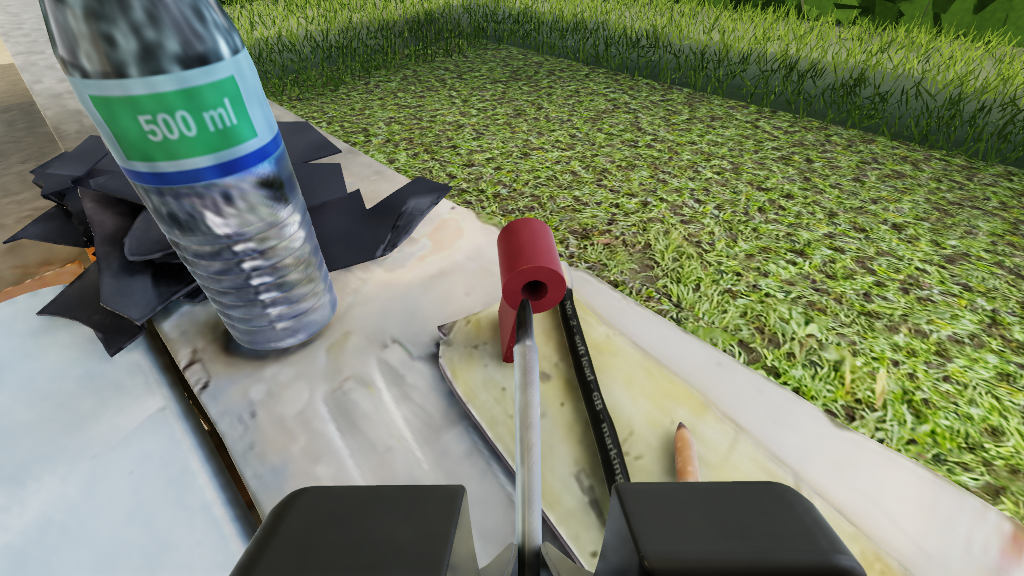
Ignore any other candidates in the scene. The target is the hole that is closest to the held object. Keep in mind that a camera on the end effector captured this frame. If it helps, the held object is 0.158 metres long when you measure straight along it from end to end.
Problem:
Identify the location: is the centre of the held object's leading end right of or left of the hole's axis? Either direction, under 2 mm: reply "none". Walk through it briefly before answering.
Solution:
Leading end at (525, 299), hole at (534, 291)
Gap along the axis ≈ 5.1 mm
Pushed straight in, it lands at (523, 292)
Its miss has a component of 10.6 px left
Scale that way ≈ 2.27 px/mm
Offset = 10.6 / 2.27 = 4.7 mm
So: Left
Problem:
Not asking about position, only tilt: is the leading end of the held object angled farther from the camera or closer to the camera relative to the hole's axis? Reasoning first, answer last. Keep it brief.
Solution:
If it were straight, the held object would be seen about 43° from end-on
It's seen about 58° from end-on
Its back end leans 58 - 43 = 15° farther from the camera, so its leading end points closer to the camera
So: Closer
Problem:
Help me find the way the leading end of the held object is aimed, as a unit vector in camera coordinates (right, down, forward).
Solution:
[0.01, -0.84, 0.55]
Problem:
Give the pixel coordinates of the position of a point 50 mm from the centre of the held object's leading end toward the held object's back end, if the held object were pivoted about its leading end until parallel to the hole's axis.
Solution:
(540, 396)
